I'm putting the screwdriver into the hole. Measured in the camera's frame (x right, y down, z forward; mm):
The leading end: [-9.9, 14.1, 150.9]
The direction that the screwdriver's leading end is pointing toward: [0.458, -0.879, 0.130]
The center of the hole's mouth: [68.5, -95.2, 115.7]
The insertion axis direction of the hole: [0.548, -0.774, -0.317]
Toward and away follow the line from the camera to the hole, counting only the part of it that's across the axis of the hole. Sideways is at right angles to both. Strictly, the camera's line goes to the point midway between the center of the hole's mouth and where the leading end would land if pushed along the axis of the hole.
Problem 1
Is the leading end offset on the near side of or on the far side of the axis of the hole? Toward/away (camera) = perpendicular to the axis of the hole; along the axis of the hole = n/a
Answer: near side

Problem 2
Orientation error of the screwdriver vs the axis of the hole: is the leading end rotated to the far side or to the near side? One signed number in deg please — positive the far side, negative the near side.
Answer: 26

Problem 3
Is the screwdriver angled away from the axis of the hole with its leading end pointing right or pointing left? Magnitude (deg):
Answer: left, 8°
